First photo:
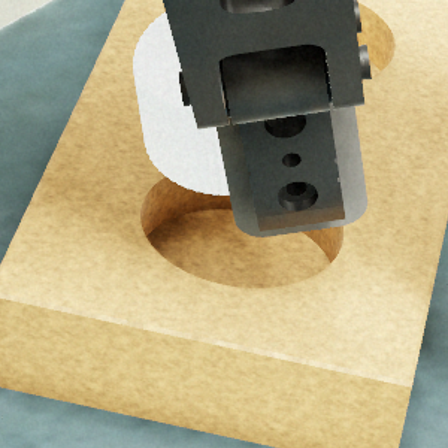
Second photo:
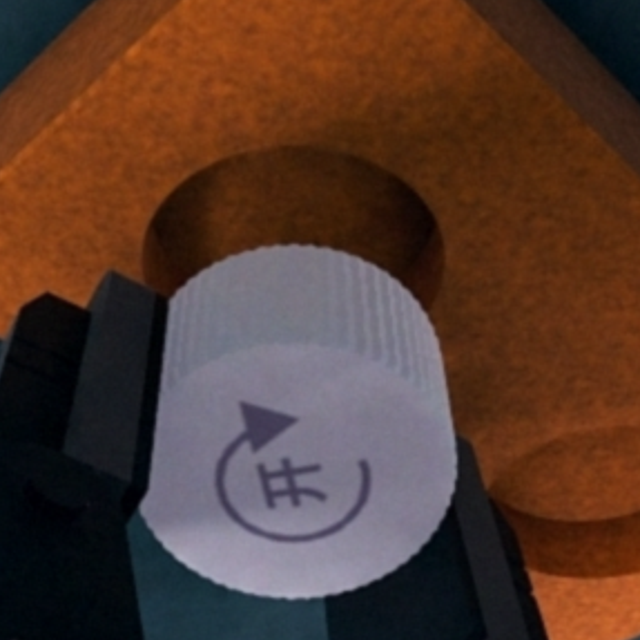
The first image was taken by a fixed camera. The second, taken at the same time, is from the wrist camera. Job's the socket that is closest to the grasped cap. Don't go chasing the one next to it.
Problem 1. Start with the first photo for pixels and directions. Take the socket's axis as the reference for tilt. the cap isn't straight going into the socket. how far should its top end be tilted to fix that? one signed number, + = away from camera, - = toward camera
+9°

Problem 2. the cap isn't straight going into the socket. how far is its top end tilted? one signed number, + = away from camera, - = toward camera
-9°

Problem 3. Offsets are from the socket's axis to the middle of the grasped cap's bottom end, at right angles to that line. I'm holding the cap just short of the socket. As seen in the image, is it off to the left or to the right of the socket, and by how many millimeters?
To the left, 3.1 mm

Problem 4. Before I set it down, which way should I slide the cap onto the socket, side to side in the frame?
Right

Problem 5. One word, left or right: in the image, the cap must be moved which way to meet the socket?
right

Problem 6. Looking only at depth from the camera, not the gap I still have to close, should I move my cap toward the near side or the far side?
Toward the far side.

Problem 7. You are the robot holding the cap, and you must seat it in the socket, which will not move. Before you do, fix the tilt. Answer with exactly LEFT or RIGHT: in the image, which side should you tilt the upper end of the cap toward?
RIGHT

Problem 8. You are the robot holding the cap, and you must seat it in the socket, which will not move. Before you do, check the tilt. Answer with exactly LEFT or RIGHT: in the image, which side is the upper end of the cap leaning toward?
LEFT

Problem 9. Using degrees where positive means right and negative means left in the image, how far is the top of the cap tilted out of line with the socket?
-11°
